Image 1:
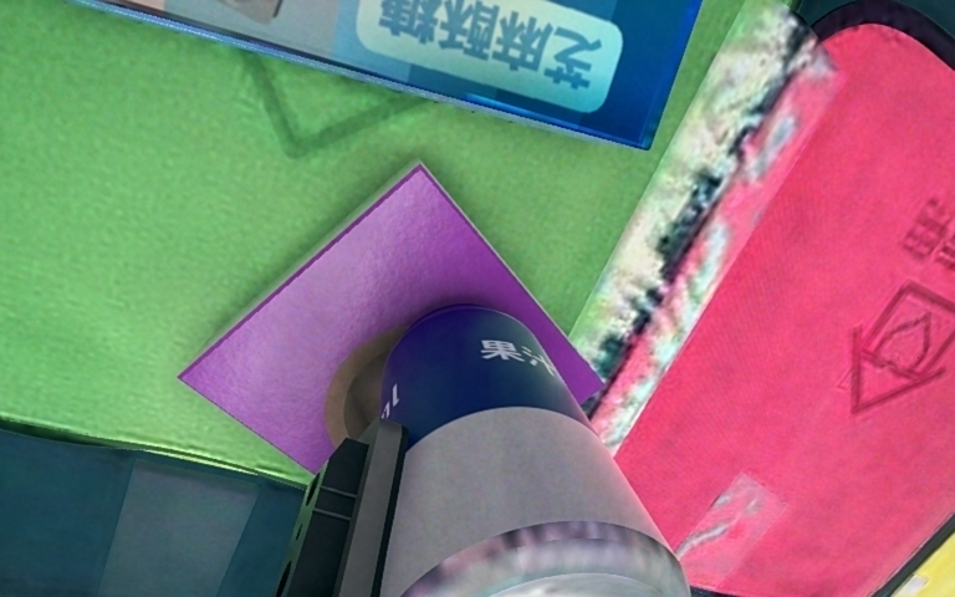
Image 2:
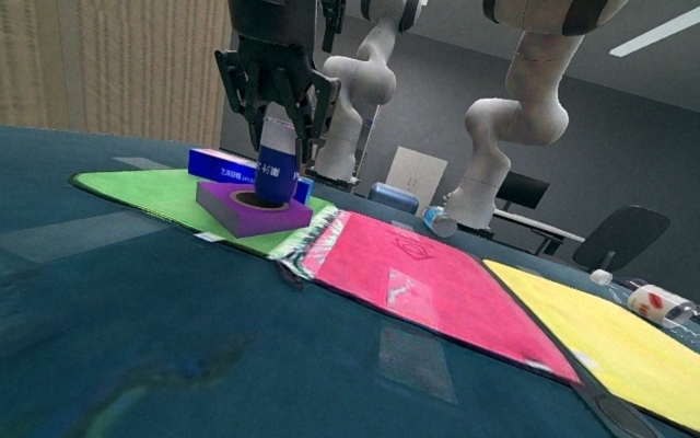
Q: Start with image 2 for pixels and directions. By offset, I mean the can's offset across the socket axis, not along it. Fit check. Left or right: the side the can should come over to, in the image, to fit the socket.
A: Left

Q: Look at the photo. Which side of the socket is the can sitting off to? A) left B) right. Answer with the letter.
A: B

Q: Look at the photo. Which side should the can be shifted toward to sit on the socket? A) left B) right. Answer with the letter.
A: A

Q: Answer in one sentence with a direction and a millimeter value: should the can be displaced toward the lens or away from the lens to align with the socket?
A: It should be displaced 18.3 mm toward the lens.

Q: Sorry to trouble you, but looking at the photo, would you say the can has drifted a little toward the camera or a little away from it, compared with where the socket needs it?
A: away
